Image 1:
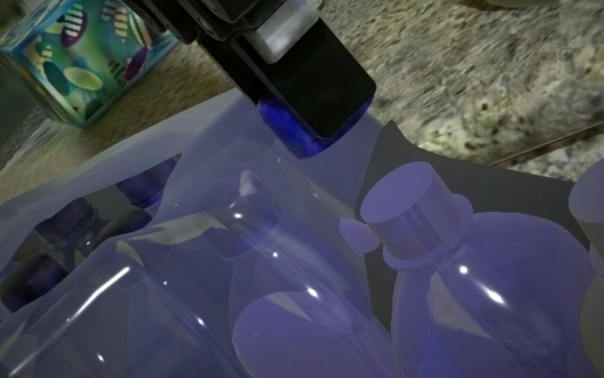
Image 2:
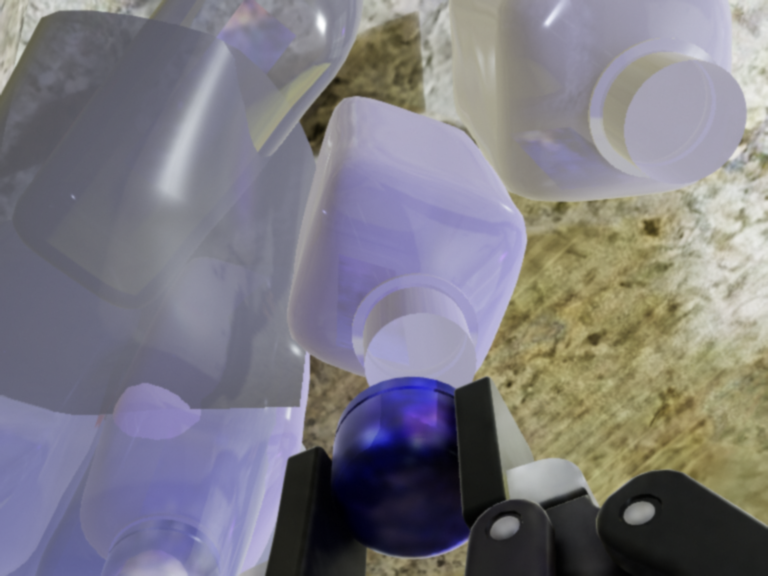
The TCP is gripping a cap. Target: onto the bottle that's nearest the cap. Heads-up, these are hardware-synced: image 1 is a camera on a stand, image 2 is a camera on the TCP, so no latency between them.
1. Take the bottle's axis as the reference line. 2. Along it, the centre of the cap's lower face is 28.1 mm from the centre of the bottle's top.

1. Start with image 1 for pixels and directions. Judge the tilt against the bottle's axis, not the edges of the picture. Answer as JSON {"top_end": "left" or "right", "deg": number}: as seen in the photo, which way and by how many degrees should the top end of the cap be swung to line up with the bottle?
{"top_end": "right", "deg": 4}
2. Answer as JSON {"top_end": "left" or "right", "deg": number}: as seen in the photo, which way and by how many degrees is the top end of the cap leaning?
{"top_end": "left", "deg": 4}
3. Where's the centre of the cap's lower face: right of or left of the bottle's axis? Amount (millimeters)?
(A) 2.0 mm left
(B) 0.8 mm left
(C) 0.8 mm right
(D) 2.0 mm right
A
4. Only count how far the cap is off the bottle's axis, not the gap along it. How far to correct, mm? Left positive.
-2.0 mm
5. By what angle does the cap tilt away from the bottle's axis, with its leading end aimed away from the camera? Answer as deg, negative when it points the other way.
-4
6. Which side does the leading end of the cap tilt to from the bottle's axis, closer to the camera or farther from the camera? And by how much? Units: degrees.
closer, 4°
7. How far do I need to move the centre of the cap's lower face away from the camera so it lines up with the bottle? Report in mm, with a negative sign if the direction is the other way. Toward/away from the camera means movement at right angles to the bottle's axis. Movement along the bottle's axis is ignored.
-4.4
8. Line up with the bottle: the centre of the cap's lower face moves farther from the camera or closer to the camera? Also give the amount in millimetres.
closer, 4.4 mm
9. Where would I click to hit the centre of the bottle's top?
(396,191)
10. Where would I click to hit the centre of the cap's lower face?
(334,121)
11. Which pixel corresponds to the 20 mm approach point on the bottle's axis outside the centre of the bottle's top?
(358,142)
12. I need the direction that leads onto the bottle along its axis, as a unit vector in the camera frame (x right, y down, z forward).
[0.58, 0.71, 0.40]
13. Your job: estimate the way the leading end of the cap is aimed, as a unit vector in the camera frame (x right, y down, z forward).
[0.65, 0.69, 0.33]
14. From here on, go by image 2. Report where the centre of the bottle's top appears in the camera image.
(420,364)
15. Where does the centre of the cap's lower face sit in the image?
(411,440)
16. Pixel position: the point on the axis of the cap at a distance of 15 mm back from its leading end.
(411,489)
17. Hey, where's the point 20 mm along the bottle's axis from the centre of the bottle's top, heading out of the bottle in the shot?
(427,407)
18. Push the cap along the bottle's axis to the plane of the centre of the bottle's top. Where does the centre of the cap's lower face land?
(403,376)
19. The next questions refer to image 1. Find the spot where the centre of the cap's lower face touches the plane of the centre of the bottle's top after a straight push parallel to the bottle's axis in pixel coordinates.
(386,190)
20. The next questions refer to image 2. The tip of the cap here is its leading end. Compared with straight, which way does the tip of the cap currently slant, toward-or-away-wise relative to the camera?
Toward the camera
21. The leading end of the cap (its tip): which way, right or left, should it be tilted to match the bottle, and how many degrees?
Left, 4°
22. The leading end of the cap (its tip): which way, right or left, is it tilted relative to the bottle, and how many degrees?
Right, 4°
